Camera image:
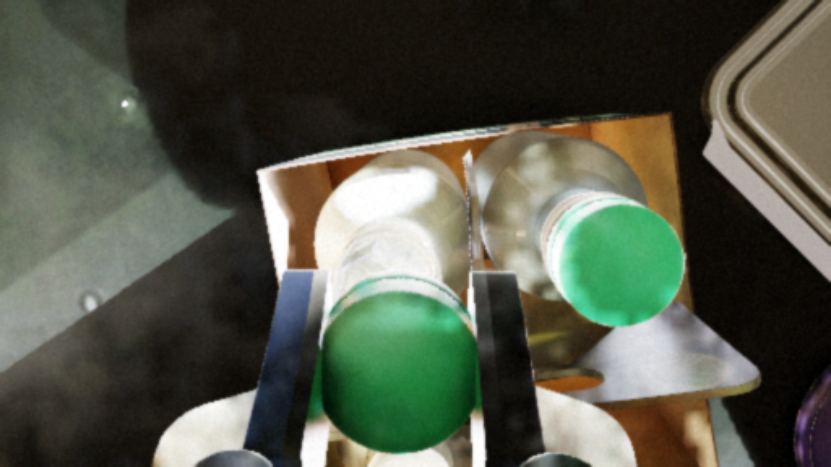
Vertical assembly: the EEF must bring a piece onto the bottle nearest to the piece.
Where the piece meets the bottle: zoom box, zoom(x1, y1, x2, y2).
zoom(310, 207, 570, 467)
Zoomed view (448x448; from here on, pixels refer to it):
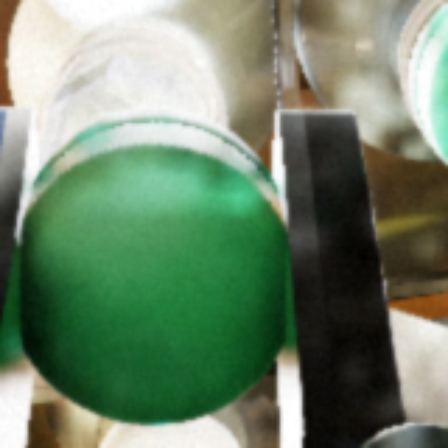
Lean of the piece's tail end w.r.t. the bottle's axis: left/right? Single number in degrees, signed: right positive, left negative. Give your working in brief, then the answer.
Leading end at (155, 232)
10 mm back along its center line: (153, 264)
If it were straight, that would be at (150, 265)
The difference has a component of 3.0 px right
At about 11.02 px/mm, that's 3.0 / 11.02 = 0.3 mm
Its tail end leans asin(0.3 / 10) = 2° that way, so its leading end points left
Answer: 2
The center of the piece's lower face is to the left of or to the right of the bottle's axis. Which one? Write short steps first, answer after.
Leading end at (155, 232), bottle at (122, 158)
Gap along the axis ≈ 28.3 mm
Pushed straight on, it lands at (166, 161)
Its miss has a component of 43.4 px right
Scale that way ≈ 8.35 px/mm
Offset = 43.4 / 8.35 = 5.2 mm
Answer: Right
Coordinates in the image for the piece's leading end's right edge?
(283, 232)
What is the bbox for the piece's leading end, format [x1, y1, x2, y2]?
[28, 107, 282, 353]
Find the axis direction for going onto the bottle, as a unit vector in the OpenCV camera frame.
[0.02, -0.16, 0.99]
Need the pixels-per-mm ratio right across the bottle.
8.3
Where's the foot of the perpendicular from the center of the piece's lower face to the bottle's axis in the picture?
(102, 228)
